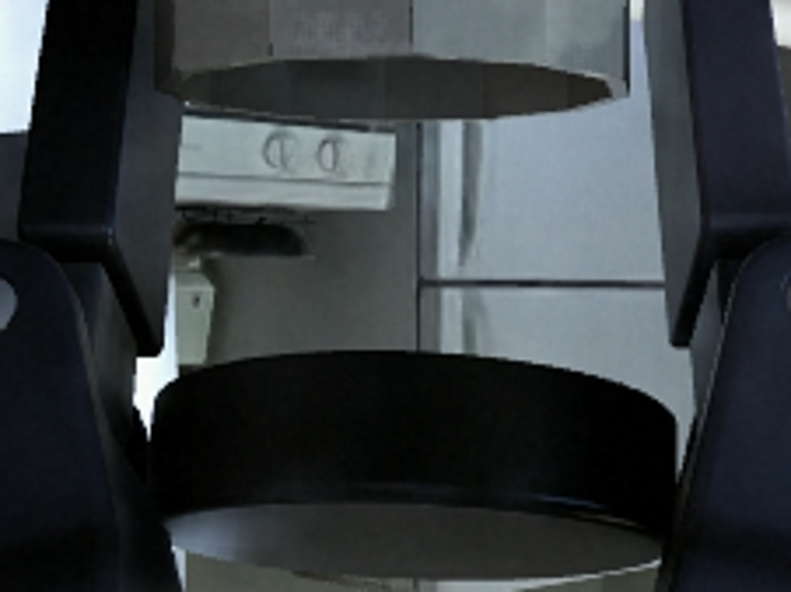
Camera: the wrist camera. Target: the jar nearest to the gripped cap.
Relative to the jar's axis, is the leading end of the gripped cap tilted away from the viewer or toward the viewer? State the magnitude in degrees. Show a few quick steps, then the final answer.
If it were straight, the gripped cap would be seen about 94° from end-on
It's seen about 77° from end-on
Its tail end leans 94 - 77 = 17° toward the viewer, so its leading end points away from the viewer
Answer: 17 degrees away

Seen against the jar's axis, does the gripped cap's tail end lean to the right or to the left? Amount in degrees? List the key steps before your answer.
Leading end at (417, 420)
10 mm back along its center line: (411, 535)
If it were straight, that would be at (417, 535)
The difference has a component of 5.9 px to the left
At about 11.71 px/mm, that's 5.9 / 11.71 = 0.5 mm
Its tail end leans asin(0.5 / 10) = 3° that way, so its leading end points to the right
Answer: 3 degrees left

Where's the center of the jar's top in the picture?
(396, 93)

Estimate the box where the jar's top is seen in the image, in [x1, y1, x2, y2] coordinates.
[159, 54, 629, 122]

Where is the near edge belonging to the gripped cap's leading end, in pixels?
(424, 349)

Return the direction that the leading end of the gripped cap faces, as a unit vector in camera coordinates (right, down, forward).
[0.03, -0.96, 0.27]

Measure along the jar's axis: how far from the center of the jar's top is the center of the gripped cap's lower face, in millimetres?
27.2 mm

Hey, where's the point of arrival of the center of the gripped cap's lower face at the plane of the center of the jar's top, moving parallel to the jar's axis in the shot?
(416, 103)

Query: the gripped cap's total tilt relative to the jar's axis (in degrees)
18
